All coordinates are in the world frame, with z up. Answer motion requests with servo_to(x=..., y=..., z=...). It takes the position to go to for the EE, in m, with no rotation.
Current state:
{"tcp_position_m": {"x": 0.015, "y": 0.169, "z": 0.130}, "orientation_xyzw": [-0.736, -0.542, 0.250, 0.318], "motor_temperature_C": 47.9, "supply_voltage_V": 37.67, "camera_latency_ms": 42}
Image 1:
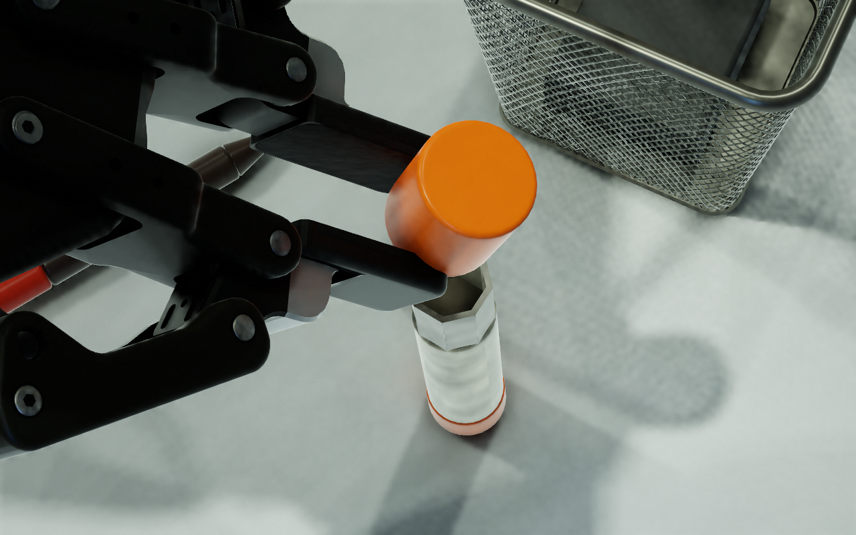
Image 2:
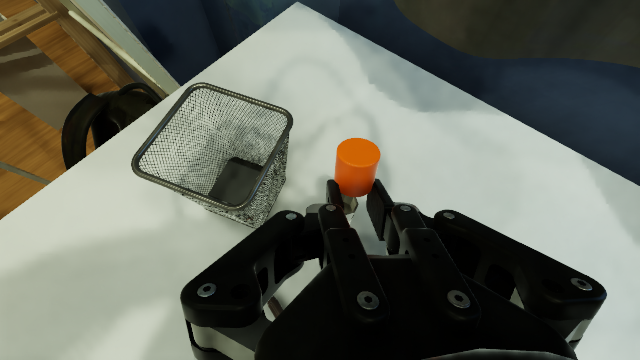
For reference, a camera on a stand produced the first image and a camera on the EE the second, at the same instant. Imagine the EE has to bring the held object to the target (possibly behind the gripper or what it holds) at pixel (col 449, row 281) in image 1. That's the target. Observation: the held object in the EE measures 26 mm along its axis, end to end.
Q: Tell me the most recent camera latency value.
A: 42 ms

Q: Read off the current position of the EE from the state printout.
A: {"x": 0.015, "y": 0.169, "z": 0.130}
